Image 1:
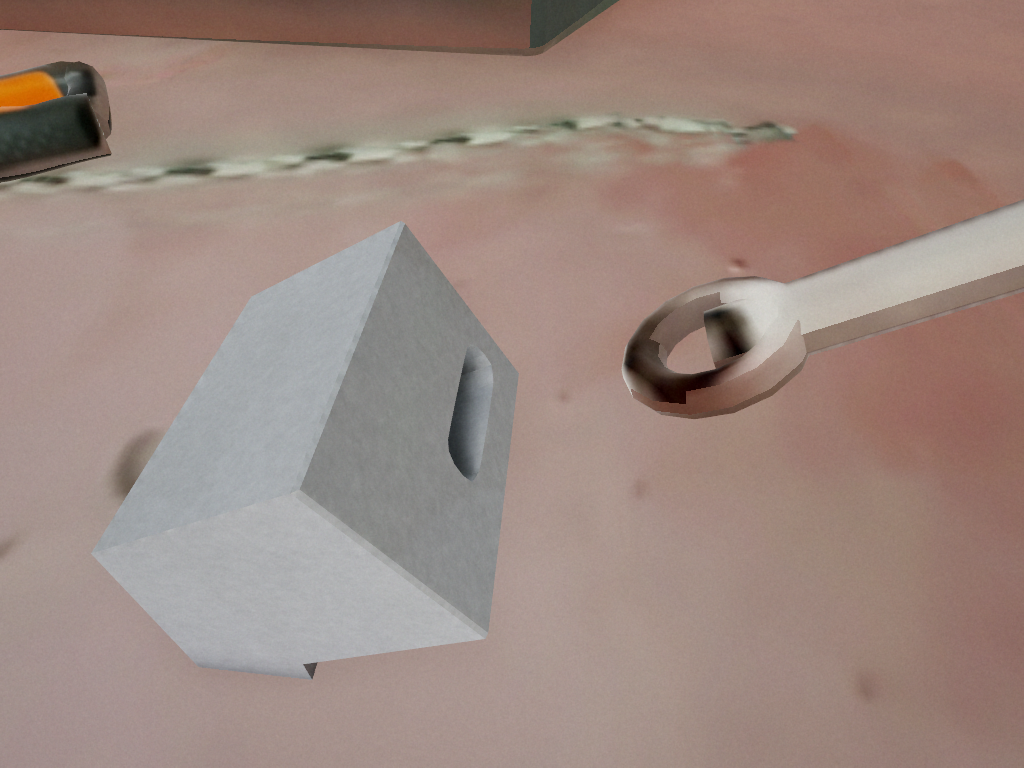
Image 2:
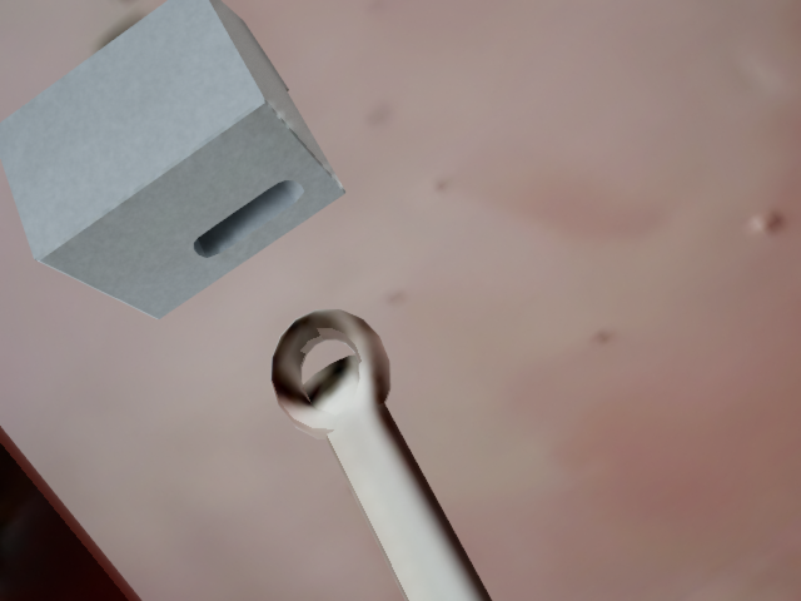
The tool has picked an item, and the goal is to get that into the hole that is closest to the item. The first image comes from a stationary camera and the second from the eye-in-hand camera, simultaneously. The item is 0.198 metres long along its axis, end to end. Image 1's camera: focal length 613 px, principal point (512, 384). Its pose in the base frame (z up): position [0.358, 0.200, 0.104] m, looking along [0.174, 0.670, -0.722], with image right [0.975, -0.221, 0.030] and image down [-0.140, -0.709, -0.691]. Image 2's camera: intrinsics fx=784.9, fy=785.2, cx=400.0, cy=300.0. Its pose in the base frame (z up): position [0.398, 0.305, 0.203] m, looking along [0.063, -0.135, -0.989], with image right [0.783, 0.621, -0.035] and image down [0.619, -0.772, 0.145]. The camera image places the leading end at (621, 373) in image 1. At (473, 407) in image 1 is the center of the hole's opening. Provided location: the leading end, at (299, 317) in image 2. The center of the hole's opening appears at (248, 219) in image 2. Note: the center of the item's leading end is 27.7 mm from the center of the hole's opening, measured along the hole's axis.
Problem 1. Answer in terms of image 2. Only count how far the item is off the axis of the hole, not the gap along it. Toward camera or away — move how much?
2.8 mm toward the camera.
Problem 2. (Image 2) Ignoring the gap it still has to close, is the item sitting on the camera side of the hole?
No
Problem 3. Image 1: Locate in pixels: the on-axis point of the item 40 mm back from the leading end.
(892, 288)
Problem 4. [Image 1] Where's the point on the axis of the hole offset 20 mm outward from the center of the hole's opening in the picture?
(572, 374)
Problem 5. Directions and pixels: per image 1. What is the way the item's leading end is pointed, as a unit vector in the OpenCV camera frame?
[-0.87, 0.29, 0.40]
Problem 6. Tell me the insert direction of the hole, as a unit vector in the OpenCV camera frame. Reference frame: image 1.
[-0.86, 0.29, 0.41]
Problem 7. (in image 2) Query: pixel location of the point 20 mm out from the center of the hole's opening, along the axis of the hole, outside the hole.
(281, 285)
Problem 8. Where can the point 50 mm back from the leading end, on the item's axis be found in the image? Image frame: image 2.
(404, 521)
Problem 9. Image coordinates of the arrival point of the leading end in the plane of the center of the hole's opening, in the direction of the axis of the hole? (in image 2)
(252, 224)
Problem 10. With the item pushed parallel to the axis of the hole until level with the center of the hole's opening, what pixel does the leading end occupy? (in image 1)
(480, 418)
